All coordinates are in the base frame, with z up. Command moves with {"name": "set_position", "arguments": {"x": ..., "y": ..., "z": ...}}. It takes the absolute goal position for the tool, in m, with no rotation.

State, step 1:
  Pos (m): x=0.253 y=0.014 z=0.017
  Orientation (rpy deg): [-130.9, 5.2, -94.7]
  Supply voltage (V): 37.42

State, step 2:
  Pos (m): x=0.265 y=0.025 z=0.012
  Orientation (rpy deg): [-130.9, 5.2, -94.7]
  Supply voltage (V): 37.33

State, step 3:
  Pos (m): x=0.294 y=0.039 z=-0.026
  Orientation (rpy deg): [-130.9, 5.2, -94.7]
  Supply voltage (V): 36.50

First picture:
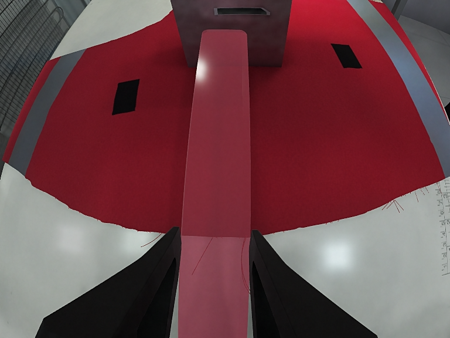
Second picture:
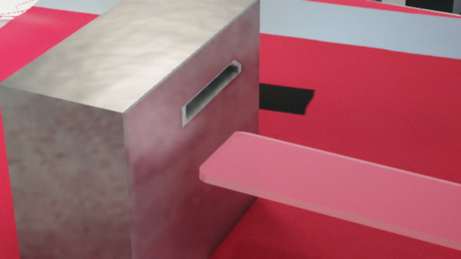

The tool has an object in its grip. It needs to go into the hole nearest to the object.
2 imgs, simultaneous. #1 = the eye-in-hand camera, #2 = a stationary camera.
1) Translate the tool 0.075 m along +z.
{"name": "set_position", "arguments": {"x": 0.294, "y": 0.039, "z": 0.049}}
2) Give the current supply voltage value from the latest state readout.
36.50 V
